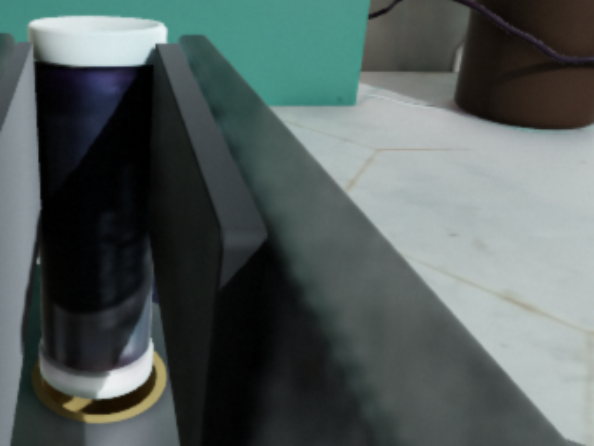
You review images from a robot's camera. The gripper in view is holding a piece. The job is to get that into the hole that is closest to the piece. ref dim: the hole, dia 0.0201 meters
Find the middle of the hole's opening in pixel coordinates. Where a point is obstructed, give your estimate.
[99, 373]
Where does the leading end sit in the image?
[96, 364]
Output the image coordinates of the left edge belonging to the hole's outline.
[41, 373]
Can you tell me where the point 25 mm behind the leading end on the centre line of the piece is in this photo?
[96, 233]
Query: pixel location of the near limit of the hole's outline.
[99, 415]
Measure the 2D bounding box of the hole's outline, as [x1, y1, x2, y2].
[41, 337, 156, 414]
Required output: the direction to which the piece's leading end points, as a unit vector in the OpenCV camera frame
[-0.02, 0.92, 0.39]
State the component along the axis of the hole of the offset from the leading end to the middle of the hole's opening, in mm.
2.0
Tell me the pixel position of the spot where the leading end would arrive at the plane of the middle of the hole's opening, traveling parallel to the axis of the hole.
[96, 373]
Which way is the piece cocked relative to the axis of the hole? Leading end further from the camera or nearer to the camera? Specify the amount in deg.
4° nearer
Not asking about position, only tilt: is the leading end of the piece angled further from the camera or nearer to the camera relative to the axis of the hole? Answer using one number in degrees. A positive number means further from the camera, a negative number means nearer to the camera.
-4
